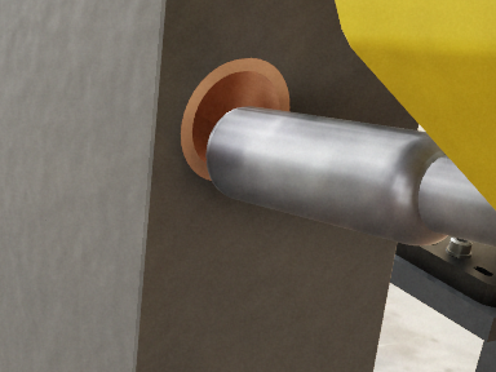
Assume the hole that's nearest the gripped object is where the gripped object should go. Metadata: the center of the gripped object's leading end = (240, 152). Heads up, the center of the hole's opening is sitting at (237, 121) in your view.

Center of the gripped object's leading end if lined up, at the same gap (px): (245, 125)
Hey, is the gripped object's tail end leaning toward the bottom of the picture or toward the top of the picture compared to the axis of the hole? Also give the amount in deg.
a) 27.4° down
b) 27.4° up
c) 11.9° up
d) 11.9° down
c
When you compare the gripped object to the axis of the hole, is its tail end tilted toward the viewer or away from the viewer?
Toward
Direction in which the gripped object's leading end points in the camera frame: [-0.61, -0.17, 0.77]
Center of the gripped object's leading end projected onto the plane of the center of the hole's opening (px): (232, 147)
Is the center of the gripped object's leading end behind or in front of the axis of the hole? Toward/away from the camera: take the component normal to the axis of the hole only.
Behind
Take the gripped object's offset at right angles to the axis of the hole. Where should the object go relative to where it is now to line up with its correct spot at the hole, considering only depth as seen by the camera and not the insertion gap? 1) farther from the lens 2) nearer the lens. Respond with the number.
2
